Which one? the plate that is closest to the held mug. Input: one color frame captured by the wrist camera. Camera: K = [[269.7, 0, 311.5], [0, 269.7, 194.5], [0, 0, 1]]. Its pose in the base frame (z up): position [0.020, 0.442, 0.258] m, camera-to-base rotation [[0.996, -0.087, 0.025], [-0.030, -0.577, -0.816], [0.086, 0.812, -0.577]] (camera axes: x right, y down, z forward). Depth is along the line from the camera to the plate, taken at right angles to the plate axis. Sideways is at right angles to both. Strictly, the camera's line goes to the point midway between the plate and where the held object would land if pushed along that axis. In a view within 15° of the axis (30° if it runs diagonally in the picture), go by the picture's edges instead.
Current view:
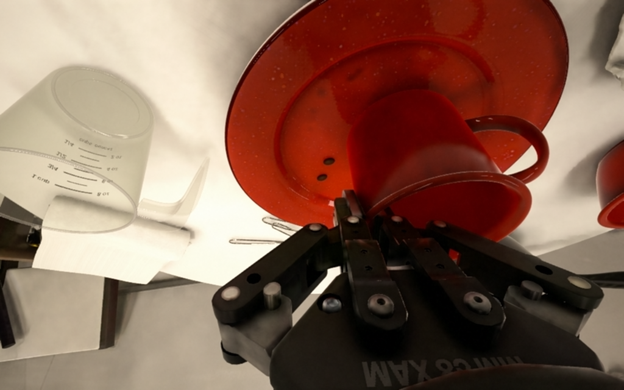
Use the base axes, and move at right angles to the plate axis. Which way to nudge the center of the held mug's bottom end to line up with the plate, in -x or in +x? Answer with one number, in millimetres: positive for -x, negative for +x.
2.9
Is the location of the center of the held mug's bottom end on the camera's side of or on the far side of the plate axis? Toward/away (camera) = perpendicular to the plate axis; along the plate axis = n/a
Camera's side
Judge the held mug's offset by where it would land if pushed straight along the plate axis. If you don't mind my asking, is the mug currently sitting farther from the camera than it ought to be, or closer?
closer
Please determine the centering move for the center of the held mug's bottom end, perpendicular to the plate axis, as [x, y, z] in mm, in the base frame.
[-2.9, -21.5, 0.0]
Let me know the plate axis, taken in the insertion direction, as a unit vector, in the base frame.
[0.00, 0.00, -1.00]
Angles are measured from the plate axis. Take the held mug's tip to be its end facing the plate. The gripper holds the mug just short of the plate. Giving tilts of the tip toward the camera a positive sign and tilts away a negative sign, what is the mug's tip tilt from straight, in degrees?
-4°
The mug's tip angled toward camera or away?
away
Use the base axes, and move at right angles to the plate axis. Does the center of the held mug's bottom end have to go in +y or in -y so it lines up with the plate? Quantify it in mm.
21.5 mm -y
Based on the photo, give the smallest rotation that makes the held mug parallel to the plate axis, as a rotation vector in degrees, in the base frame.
[4, 2, 0]
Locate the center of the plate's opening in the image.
[386, 149]
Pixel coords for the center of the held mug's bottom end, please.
[399, 138]
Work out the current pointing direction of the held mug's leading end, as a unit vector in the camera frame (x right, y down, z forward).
[-0.05, -0.77, 0.63]
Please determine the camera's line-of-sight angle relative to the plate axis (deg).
49
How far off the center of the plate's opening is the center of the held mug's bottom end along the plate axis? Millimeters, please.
10.5 mm
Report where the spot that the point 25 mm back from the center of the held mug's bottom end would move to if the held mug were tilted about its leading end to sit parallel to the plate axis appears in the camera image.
[409, 163]
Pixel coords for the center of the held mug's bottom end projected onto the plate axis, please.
[389, 158]
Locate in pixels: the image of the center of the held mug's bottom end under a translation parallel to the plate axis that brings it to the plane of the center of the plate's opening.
[395, 128]
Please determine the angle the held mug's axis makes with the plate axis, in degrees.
4
